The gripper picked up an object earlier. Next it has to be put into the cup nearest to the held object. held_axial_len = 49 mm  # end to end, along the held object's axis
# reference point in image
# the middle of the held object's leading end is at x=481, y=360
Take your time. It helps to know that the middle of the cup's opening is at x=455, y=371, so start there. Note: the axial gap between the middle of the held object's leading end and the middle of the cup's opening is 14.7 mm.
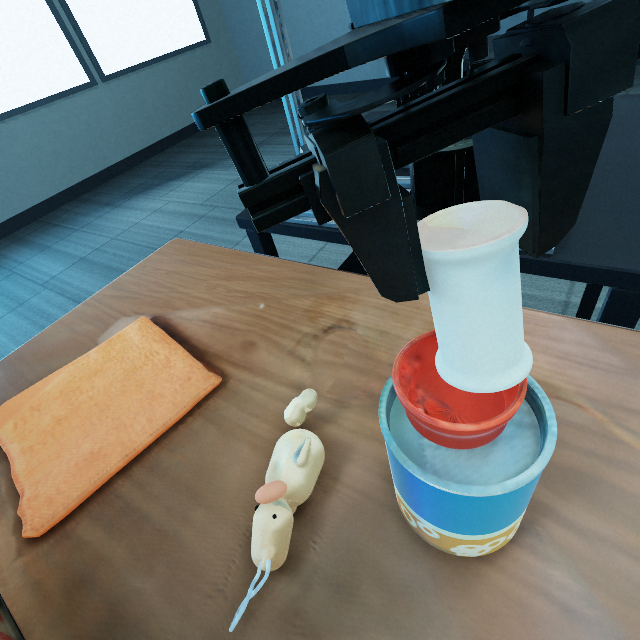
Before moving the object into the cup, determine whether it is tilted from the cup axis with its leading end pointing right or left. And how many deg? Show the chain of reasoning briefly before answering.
Leading end at x=481, y=360
30 mm back along its center line: x=471, y=284
If it were straight, that would be at x=490, y=292
The difference has a component of 18.5 px left
At about 3.85 px/mm, that's 18.5 / 3.85 = 4.8 mm
Its upper end leans asin(4.8 / 30) = 9° that way, so its leading end points right
So: Right, 9 deg
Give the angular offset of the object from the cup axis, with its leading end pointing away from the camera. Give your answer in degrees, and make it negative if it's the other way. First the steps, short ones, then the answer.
Leading end at x=481, y=360
30 mm back along its center line: x=471, y=284
If it were straight, that would be at x=490, y=292
The difference has a component of 8.3 px away from the camera
At about 2.28 px/mm, that's 8.3 / 2.28 = 3.6 mm
Its upper end leans asin(3.6 / 30) = 7° that way, so its leading end points toward the camera
So: -7
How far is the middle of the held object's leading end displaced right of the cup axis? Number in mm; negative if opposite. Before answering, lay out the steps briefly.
Leading end at x=481, y=360, cup at x=455, y=371
Gap along the axis ≈ 14.7 mm
Pushed straight in, it lands at x=478, y=387
Its miss has a component of 24.1 px right
Scale that way ≈ 2.95 px/mm
Offset = 24.1 / 2.95 = 8.2 mm
So: 8.2
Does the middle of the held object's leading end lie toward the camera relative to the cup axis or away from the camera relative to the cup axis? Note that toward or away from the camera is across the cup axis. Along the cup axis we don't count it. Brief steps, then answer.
Leading end at x=481, y=360, cup at x=455, y=371
Gap along the axis ≈ 14.7 mm
Pushed straight in, it lands at x=478, y=387
Its miss has a component of 12.3 px toward the camera
Scale that way ≈ 2.19 px/mm
Offset = 12.3 / 2.19 = 5.6 mm
So: Toward
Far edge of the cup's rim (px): x=460, y=330
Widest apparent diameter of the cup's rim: 123 px
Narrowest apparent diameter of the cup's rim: 91 px
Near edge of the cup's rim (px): x=450, y=421
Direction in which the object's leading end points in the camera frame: [0.32, 0.79, 0.51]
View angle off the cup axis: 38 deg
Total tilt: 12 deg
